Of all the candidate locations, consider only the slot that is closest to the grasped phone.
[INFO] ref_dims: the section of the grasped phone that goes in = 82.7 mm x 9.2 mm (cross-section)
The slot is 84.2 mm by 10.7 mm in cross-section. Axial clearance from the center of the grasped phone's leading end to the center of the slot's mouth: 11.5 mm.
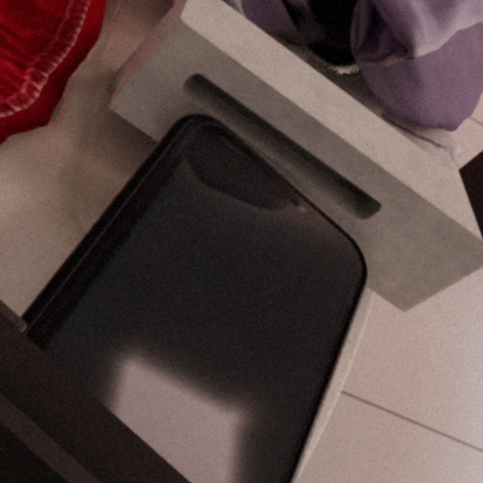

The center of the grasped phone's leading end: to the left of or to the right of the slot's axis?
right
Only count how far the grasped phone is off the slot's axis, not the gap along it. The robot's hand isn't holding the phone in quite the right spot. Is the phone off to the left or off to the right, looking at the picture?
It's off to the right.
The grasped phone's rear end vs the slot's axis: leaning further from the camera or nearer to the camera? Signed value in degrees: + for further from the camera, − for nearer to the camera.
0
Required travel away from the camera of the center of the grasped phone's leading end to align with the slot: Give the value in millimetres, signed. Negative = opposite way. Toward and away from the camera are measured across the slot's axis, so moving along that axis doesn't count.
-5
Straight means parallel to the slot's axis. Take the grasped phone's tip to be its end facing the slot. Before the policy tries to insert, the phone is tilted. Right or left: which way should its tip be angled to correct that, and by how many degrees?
Left, 13 degrees
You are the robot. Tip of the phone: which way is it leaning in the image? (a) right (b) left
a
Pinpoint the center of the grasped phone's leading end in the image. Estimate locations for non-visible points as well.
(281, 182)
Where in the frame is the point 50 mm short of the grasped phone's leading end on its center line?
(228, 278)
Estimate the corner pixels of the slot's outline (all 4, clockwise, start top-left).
(195, 70), (385, 206), (362, 222), (176, 90)
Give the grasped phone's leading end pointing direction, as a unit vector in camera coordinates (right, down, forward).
[0.48, -0.58, 0.66]
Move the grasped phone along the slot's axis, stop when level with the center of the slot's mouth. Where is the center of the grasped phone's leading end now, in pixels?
(284, 162)
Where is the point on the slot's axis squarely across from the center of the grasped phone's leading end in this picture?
(279, 169)
